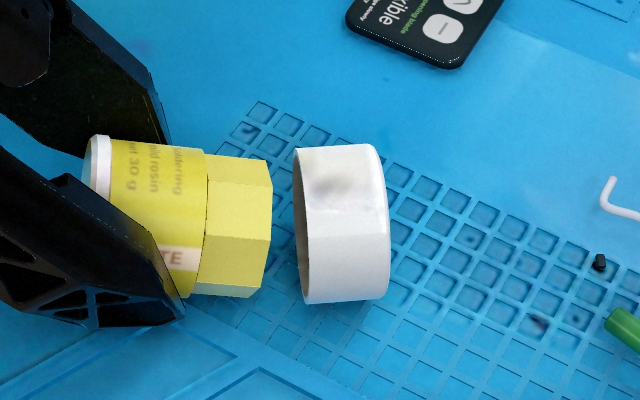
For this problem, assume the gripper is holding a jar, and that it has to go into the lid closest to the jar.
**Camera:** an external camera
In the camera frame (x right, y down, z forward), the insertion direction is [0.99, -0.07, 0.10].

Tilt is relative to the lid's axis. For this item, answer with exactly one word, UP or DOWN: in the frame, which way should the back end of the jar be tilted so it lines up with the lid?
DOWN

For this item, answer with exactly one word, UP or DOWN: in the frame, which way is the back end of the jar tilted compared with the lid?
UP

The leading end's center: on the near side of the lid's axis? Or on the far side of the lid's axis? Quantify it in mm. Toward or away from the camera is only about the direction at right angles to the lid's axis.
Can't tell exactly from this view: probably between 8.0 mm to the near side and 4.0 mm to the far side. A closer look or another angle would help.

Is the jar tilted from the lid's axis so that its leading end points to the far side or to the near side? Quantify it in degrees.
9° to the far side

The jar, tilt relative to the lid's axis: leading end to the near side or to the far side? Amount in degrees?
9° to the far side
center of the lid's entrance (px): (300, 226)
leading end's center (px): (257, 229)
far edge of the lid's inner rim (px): (294, 226)
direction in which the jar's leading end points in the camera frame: [0.96, 0.10, 0.24]
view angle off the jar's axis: 79°
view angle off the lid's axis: 85°
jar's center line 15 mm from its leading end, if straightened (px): (188, 234)
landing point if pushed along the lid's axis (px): (300, 226)
